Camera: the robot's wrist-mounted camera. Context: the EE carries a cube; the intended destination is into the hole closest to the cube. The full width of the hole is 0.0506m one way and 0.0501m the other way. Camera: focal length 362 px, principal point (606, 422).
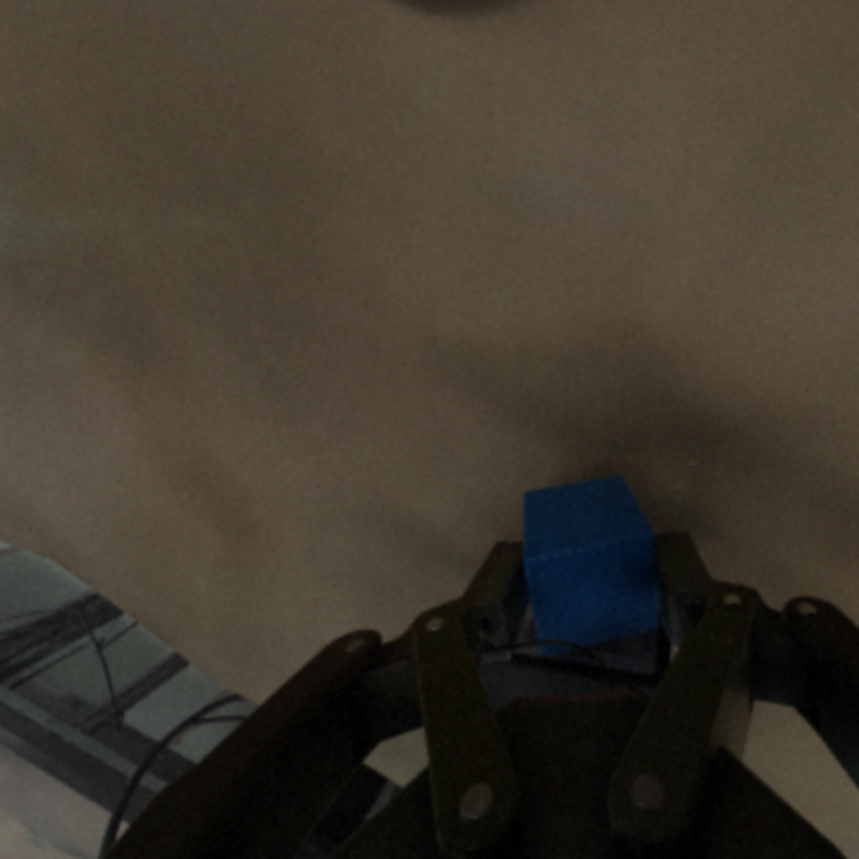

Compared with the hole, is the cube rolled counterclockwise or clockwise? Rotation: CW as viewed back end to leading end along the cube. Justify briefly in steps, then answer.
Across its leading end, its midline runs from (538, 610) to (641, 587)
Matched to the hole, that would run from (542, 593) to (643, 604)
So it's rolled about 23° counterclockwise
=> counterclockwise
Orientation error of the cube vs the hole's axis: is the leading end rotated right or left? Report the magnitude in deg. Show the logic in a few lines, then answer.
Leading end at (591, 599)
30 mm back along its center line: (585, 546)
If it were straight, that would be at (587, 545)
The difference has a component of 1.8 px left
At about 2.27 px/mm, that's 1.8 / 2.27 = 0.8 mm
Its back end leans asin(0.8 / 30) = 2° that way, so its leading end points right
=> right, 2 degrees
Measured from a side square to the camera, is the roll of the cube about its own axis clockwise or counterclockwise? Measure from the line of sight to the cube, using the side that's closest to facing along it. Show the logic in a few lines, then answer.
Across its leading end, its midline runs from (538, 610) to (641, 587)
Square to the camera, that would run from (539, 607) to (642, 591)
So it's rolled about 5° counterclockwise
=> counterclockwise
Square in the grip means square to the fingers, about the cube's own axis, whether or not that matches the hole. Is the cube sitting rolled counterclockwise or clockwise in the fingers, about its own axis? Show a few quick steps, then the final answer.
Across its leading end, its midline runs from (538, 610) to (641, 587)
Square in the fingers, that would run from (539, 603) to (643, 595)
So it's rolled about 10° counterclockwise
=> counterclockwise
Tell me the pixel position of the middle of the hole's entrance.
(592, 601)
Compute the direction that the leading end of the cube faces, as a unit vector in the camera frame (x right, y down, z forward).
[0.07, 0.94, 0.34]
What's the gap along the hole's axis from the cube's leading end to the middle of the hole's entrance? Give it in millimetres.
3.4 mm
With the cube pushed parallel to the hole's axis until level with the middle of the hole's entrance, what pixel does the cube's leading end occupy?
(591, 604)
